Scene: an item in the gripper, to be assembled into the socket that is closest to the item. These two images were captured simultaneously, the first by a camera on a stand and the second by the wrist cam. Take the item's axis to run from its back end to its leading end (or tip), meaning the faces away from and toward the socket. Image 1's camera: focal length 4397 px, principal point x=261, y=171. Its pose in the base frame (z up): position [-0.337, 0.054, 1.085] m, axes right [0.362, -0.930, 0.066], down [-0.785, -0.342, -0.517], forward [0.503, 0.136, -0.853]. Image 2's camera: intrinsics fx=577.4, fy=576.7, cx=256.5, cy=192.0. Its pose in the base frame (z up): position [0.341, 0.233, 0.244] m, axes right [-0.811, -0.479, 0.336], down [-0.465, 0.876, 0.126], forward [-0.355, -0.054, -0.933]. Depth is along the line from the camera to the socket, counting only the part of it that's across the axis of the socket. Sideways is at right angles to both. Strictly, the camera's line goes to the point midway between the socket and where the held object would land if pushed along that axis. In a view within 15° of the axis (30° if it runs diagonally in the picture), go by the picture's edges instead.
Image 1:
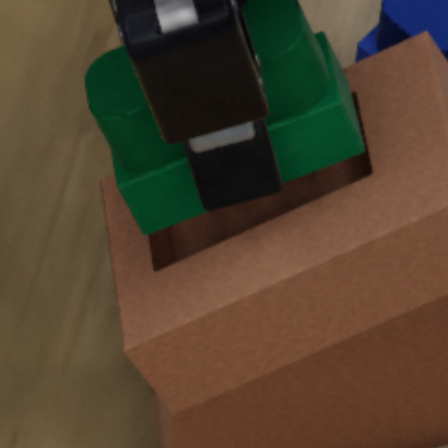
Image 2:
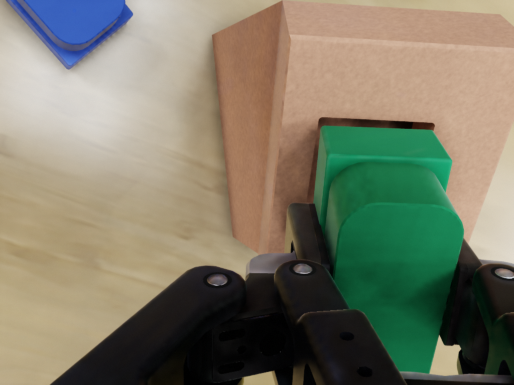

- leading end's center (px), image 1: x=246, y=157
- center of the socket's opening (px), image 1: x=255, y=181
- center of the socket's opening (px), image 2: x=357, y=211
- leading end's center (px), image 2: x=363, y=224
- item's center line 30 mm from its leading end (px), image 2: x=380, y=287
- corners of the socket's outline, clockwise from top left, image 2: x=319, y=116, x=435, y=122, x=389, y=288, x=293, y=285
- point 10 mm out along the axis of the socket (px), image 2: x=363, y=232
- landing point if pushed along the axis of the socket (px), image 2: x=358, y=207
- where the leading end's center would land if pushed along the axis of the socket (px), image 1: x=261, y=177

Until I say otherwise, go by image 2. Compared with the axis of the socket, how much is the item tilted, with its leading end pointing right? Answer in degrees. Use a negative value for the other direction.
0

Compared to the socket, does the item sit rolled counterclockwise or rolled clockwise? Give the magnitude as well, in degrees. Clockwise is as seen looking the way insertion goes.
counterclockwise, 2°

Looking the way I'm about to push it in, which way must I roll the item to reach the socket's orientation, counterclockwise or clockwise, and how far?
Clockwise, 2°.

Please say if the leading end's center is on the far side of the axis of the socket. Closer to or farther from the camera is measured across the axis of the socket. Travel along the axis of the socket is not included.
no

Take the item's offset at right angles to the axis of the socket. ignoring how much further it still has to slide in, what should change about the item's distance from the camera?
make it farther

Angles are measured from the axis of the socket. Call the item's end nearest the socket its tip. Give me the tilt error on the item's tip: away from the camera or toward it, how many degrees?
Away from the camera, 7°

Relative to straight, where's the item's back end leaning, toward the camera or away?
It's leaning toward the camera.

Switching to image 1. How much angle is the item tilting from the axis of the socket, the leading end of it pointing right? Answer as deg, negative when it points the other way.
-7

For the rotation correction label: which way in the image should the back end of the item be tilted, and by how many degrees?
Left, 7°
